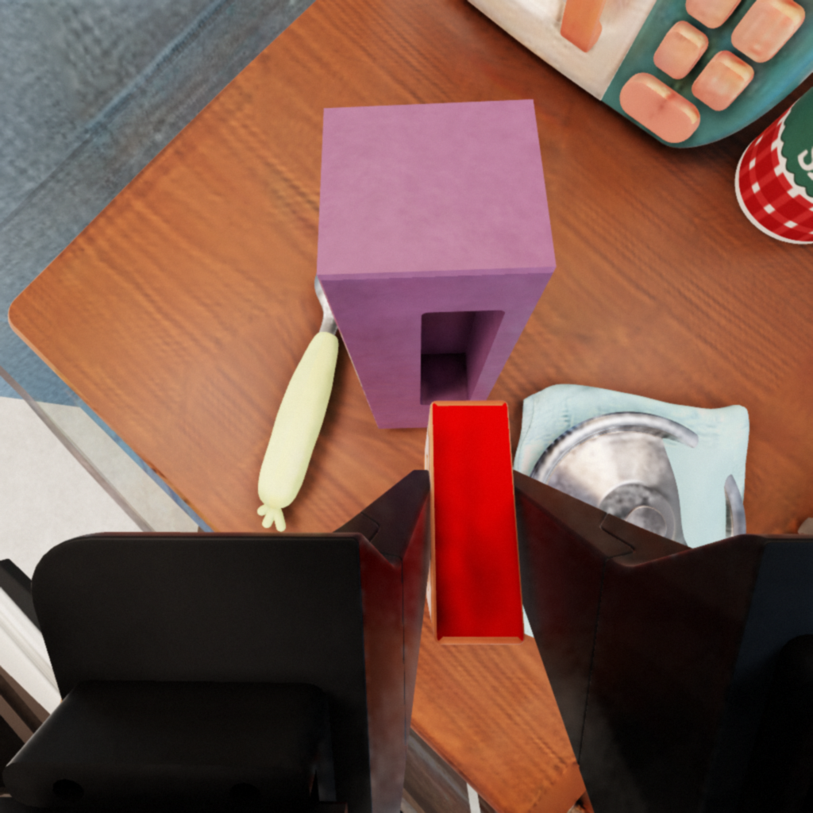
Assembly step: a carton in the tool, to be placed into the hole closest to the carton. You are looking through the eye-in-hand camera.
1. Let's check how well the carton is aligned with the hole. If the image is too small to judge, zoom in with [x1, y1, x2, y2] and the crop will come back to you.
[270, 210, 730, 670]
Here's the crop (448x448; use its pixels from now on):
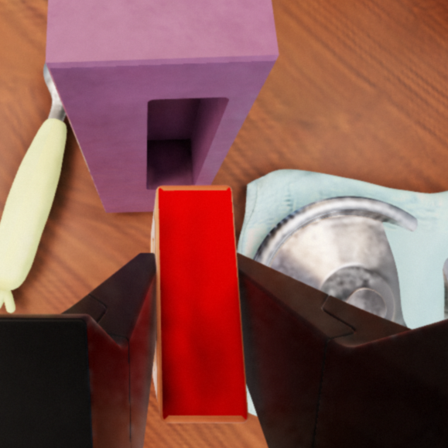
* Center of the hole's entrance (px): (176, 156)
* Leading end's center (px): (180, 218)
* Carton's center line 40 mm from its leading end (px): (184, 357)
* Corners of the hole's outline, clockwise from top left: (147, 99), (230, 97), (193, 188), (146, 189)
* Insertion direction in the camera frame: [-0.02, -0.96, 0.28]
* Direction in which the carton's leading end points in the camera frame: [0.00, -0.96, 0.29]
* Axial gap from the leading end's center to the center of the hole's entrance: 19.1 mm
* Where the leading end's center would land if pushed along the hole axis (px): (177, 161)
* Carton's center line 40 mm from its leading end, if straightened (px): (187, 357)
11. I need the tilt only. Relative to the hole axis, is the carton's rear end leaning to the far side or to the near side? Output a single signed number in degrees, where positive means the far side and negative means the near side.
-1
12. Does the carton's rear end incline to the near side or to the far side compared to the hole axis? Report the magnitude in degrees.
Near side, 1°
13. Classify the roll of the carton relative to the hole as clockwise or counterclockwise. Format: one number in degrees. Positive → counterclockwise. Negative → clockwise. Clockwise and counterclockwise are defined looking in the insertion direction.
-1
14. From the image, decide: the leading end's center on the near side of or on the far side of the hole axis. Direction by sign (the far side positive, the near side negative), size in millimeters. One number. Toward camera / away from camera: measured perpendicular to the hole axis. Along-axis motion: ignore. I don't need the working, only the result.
4.5
